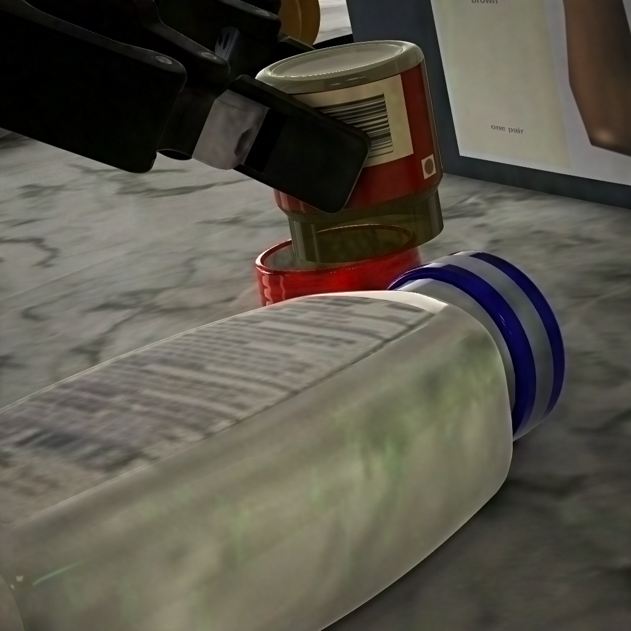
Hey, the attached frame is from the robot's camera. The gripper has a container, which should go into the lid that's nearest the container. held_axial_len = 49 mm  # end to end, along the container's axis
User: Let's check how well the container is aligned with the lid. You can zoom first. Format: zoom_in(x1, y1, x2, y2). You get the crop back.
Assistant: zoom_in(170, 0, 540, 370)
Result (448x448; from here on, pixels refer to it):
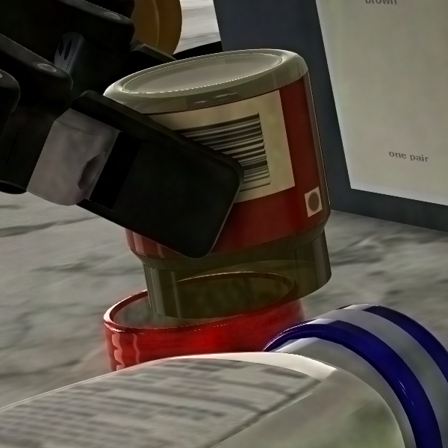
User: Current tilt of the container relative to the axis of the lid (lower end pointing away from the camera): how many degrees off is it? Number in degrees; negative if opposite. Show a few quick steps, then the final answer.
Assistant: Lower end at (240, 288)
30 mm back along its center line: (216, 155)
If it were straight, that would be at (217, 154)
The difference has a component of 0.5 px nearer to the camera
At about 0.88 px/mm, that's 0.5 / 0.88 = 0.6 mm
Its top leans asin(0.6 / 30) = 1° that way, so its lower end points further from the camera
So: 1
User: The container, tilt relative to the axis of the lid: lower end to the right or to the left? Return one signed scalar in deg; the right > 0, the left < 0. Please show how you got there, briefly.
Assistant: Lower end at (240, 288)
30 mm back along its center line: (216, 155)
If it were straight, that would be at (217, 154)
The difference has a component of 1.3 px to the left
At about 4.68 px/mm, that's 1.3 / 4.68 = 0.3 mm
Its top leans asin(0.3 / 30) = 1° that way, so its lower end points to the right
So: 1
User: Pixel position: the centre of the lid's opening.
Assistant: (200, 299)
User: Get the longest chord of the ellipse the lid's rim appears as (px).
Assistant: 184 px
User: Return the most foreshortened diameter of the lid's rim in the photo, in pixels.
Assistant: 46 px
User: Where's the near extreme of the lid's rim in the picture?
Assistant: (203, 323)
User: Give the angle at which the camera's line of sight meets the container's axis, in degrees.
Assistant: 75 deg
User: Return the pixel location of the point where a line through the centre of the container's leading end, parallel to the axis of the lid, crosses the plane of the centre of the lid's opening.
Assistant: (241, 293)
